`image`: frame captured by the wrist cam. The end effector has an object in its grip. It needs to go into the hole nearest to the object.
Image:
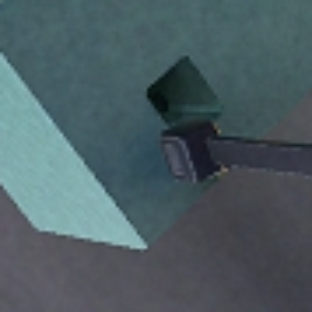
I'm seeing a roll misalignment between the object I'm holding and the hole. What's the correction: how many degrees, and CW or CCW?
17° CCW
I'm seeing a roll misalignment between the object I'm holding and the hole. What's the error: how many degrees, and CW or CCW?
17° CW
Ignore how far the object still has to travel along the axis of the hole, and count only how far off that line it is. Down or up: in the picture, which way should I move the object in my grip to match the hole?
up
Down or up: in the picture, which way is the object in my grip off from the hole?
down
